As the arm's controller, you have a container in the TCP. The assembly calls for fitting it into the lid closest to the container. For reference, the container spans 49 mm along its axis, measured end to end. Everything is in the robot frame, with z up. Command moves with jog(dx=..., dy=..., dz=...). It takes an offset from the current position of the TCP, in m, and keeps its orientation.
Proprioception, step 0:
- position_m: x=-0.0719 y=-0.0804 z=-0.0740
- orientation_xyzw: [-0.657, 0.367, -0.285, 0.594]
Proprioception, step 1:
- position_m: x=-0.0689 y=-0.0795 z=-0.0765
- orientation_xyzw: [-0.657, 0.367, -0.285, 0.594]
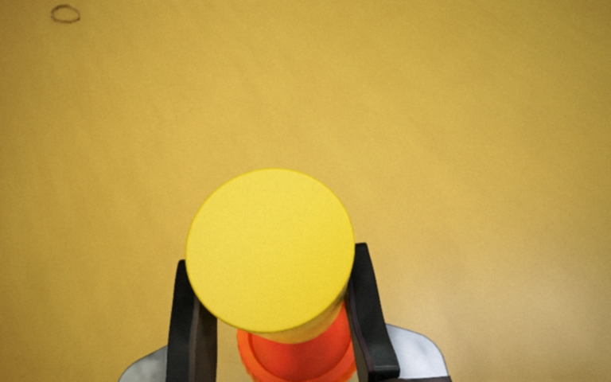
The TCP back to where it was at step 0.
jog(dx=-0.0030, dy=-0.0009, dz=0.0025)
